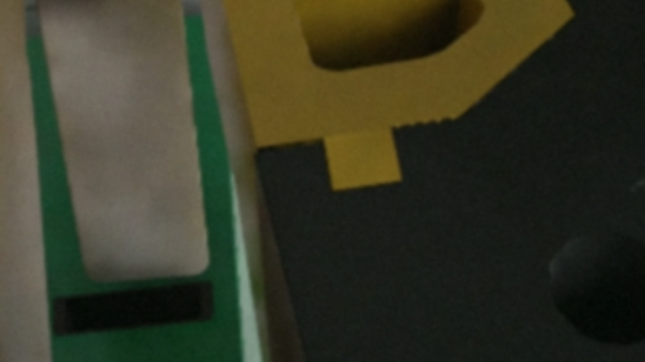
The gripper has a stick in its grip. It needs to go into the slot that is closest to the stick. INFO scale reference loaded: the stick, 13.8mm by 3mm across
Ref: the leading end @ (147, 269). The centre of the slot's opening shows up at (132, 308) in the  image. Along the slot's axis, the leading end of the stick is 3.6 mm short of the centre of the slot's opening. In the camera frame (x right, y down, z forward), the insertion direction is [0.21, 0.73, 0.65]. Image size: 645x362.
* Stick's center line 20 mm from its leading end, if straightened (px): (115, 151)

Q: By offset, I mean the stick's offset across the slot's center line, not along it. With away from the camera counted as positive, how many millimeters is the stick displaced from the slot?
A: 1.9 mm

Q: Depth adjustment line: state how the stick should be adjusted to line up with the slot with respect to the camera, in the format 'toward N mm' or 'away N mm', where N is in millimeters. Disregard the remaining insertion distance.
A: toward 1.9 mm

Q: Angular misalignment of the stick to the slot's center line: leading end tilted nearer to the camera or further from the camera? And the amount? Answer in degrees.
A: 1 degree further

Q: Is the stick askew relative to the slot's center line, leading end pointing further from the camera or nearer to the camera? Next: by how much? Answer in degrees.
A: 1 degree further
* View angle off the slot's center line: 38 degrees
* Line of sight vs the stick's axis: 38 degrees
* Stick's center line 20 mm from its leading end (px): (130, 150)
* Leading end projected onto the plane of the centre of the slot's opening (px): (152, 289)
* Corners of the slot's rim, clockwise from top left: (65, 298), (200, 284), (201, 318), (64, 333)

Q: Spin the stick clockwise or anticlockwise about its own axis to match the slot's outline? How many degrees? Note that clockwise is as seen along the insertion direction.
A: 2 degrees clockwise
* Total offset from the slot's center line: 3.4 mm
